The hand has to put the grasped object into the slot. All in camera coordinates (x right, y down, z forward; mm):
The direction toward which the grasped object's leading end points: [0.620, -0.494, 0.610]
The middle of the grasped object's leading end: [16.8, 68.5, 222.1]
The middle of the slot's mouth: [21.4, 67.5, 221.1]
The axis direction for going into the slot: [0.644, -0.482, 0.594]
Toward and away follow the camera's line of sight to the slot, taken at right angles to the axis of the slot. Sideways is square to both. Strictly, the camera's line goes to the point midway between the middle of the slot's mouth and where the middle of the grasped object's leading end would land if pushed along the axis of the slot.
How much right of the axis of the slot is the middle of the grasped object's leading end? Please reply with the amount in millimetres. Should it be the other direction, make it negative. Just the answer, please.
-3.0

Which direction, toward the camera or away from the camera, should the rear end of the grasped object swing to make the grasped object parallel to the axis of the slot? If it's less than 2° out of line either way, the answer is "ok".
ok

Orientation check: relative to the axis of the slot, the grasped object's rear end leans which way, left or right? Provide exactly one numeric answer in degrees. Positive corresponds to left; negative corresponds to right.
-2

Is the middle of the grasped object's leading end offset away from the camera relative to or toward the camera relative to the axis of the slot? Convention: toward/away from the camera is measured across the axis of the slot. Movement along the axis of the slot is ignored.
Away
